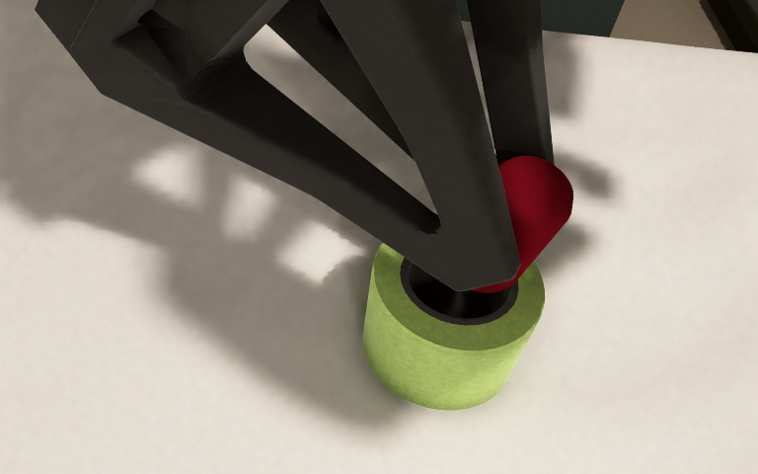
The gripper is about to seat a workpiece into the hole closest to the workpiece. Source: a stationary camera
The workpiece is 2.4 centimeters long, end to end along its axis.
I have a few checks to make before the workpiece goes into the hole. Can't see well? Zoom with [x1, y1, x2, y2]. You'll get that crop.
[320, 110, 590, 380]
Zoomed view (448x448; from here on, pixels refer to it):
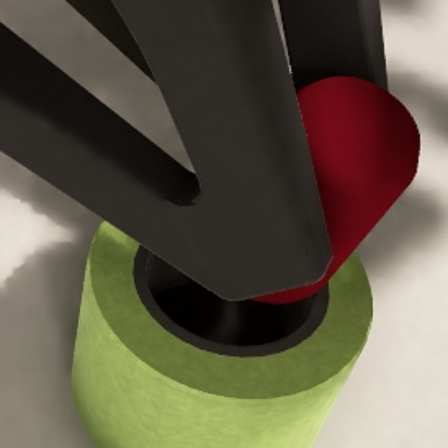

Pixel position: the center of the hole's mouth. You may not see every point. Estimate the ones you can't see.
(231, 275)

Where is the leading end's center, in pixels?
(263, 242)

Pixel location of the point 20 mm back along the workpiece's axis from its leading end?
(338, 149)

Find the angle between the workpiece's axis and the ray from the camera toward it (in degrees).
39.0°

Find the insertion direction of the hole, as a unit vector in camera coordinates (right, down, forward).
[-0.10, 0.67, 0.74]

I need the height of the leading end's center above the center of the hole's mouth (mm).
5.4 mm

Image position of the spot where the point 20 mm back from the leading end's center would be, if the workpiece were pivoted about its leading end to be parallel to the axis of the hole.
(304, 123)

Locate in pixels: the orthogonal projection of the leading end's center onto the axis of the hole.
(239, 248)

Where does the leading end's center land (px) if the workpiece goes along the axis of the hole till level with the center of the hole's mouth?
(254, 270)

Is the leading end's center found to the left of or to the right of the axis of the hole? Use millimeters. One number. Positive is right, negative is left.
2.5

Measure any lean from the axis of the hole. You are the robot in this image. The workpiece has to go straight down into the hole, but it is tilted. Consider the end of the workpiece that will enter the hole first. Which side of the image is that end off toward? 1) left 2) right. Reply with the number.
1

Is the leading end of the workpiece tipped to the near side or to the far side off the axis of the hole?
far side

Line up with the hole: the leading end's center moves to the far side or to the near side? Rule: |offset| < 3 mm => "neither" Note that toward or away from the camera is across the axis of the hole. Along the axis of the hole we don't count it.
neither

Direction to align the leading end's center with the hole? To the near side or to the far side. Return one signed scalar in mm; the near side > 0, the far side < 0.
2.1
